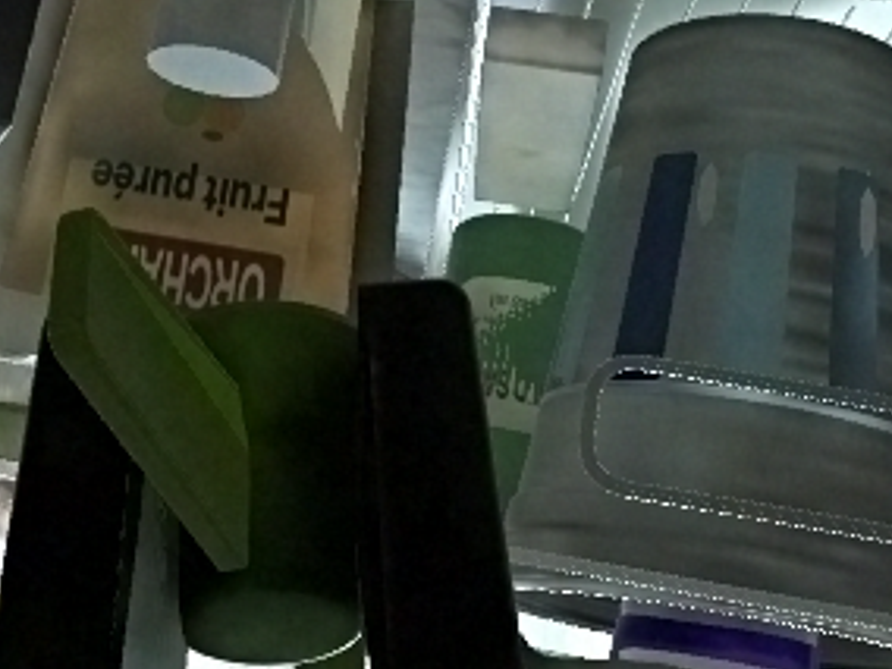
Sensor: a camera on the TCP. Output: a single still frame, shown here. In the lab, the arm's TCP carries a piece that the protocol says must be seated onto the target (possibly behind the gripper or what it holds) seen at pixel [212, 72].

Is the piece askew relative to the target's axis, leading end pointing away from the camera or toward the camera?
Away

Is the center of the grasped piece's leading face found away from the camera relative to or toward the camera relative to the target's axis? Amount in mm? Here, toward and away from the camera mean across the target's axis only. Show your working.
Leading end at [262, 352], target at [212, 72]
Gap along the axis ≈ 19.6 mm
Pushed straight on, it lands at [312, 93]
Its miss has a component of 0.3 px away from the camera
Scale that way ≈ 4.69 px/mm
Offset = 0.3 / 4.69 = 0.1 mm
Answer: 0.1 mm away

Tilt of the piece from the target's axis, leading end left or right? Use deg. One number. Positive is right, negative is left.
-9
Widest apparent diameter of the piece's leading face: 245 px
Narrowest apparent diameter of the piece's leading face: 134 px
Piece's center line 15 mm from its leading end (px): [264, 549]
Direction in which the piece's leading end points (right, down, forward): [-0.02, -0.76, 0.65]
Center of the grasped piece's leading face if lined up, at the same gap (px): [158, 331]
